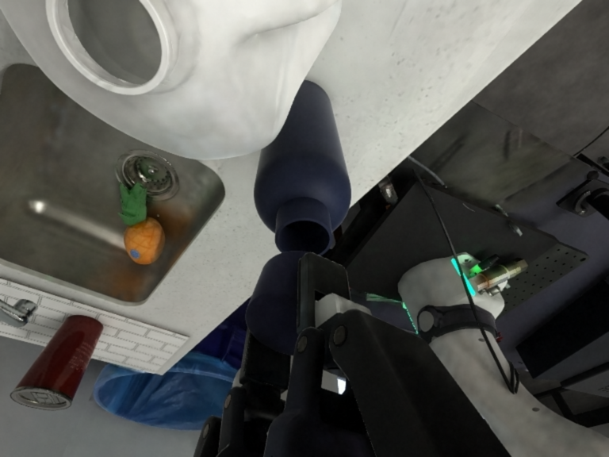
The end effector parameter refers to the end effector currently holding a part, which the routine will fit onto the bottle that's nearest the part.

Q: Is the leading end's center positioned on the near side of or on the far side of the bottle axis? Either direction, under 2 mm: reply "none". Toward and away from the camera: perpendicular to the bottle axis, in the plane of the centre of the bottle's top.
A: near side
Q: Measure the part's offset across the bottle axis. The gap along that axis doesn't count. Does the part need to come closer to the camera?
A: No.
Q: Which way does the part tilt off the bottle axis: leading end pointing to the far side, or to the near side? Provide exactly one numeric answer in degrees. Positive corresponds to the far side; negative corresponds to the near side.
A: 7
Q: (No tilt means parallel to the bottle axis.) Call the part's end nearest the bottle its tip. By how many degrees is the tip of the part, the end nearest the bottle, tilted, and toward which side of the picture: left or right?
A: 10° to the right
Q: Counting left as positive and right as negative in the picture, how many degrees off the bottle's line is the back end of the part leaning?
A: 10°
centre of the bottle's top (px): (303, 240)
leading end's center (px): (302, 282)
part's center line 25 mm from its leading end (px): (293, 323)
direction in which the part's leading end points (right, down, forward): [0.15, -0.56, 0.82]
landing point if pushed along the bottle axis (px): (301, 227)
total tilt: 12°
